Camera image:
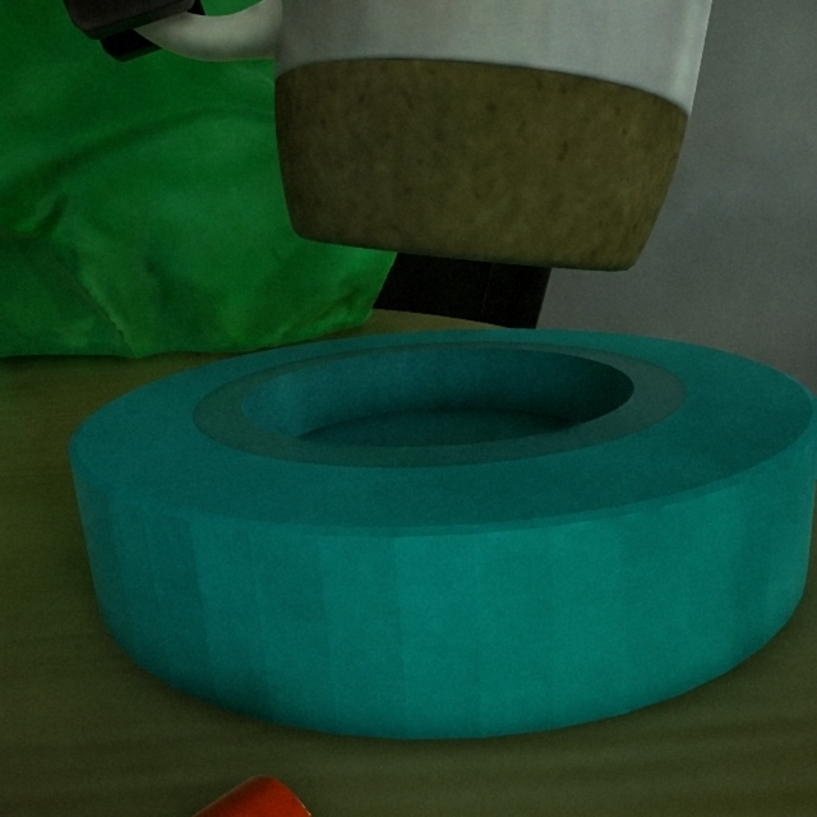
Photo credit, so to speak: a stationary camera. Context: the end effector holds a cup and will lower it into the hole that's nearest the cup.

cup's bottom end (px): [461, 254]
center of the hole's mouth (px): [435, 385]
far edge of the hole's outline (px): [436, 349]
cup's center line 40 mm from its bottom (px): [482, 62]
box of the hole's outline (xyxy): [242, 348, 633, 446]
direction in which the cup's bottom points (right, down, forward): [-0.10, 0.97, 0.24]
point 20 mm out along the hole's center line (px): [430, 294]
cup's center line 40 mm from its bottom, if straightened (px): [453, 60]
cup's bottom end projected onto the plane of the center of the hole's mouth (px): [465, 373]
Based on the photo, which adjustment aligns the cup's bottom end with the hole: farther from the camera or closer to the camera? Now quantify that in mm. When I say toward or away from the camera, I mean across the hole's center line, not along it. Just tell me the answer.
closer, 10 mm
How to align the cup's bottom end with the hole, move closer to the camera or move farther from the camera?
closer
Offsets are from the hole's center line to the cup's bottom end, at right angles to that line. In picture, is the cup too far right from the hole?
Yes
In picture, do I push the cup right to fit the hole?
No
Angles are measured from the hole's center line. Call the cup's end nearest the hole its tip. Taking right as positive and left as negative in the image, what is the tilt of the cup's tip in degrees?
-8.8°
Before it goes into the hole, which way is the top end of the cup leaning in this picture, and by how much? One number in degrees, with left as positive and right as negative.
-8.8°
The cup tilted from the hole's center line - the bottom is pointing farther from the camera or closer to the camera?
closer
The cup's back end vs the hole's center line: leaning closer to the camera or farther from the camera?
farther
